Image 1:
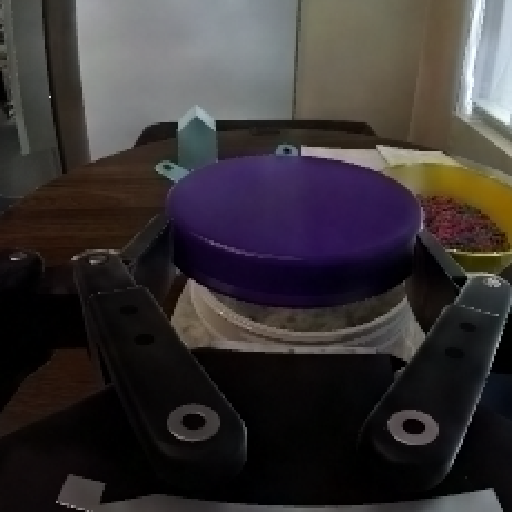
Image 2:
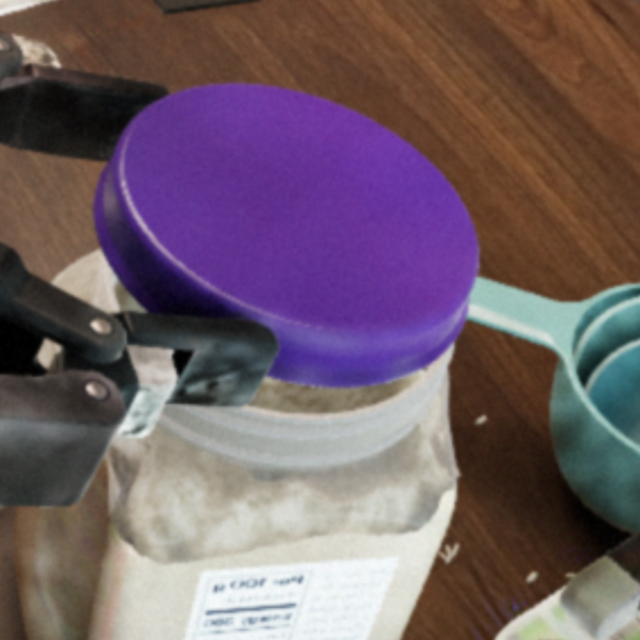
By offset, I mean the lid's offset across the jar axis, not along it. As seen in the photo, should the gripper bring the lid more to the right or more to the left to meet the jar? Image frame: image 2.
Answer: It should bring it more to the right.

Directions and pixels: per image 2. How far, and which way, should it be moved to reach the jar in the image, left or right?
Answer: 1.8 mm right

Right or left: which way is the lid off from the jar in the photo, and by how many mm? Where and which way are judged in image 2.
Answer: Left, 1.8 mm

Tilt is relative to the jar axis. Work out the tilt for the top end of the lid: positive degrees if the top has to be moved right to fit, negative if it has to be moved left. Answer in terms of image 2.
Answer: -4.7°

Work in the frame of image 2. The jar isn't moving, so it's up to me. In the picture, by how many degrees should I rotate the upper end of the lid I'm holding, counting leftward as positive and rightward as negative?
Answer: 4.7°

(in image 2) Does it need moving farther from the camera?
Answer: No.

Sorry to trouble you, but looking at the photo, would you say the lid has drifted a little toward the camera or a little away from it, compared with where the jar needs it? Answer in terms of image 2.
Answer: away

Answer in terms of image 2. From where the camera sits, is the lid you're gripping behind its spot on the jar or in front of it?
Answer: Behind

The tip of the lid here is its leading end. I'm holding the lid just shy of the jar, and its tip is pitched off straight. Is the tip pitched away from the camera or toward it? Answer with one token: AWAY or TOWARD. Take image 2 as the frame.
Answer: TOWARD
